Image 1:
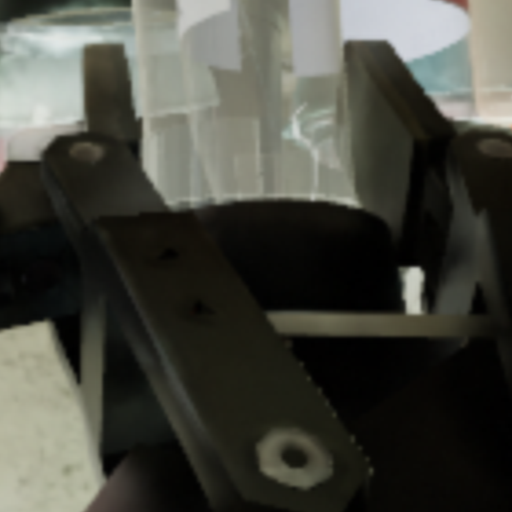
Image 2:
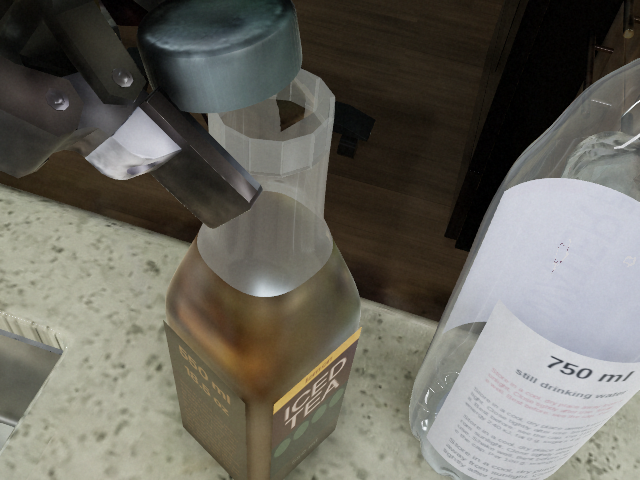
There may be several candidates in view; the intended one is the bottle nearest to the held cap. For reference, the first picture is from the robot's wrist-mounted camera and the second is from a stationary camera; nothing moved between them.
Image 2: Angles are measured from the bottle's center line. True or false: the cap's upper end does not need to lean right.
false
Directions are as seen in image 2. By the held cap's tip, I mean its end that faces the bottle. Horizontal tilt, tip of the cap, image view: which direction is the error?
Right
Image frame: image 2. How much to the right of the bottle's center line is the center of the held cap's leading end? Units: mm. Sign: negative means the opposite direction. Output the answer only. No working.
-12
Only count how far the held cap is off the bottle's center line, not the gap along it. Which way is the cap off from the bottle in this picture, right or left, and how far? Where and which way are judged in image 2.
Left, 12 mm
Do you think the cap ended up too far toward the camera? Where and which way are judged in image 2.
No
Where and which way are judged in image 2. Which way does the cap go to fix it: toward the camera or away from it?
Toward the camera, 4 mm.
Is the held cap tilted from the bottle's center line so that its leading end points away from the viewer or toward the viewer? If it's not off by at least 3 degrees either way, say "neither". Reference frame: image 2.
toward
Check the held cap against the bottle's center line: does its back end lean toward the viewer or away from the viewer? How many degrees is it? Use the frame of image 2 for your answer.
6 degrees away
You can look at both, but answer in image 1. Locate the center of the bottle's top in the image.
(248, 208)
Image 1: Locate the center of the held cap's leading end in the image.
(254, 245)
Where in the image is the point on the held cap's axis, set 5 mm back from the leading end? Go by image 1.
(257, 276)
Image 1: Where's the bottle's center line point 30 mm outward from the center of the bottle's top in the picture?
(260, 393)
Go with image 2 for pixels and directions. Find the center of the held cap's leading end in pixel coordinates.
(226, 69)
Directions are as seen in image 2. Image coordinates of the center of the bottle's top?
(272, 101)
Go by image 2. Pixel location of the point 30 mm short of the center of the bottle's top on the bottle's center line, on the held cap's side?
(276, 2)
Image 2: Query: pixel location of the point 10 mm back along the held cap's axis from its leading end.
(218, 35)
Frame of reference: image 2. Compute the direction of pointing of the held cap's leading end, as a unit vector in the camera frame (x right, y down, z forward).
[0.12, 0.69, 0.71]
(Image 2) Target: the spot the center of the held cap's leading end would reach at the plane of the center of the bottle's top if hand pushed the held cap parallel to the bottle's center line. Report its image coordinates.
(227, 91)
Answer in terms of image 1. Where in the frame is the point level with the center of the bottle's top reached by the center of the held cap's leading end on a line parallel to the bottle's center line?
(251, 198)
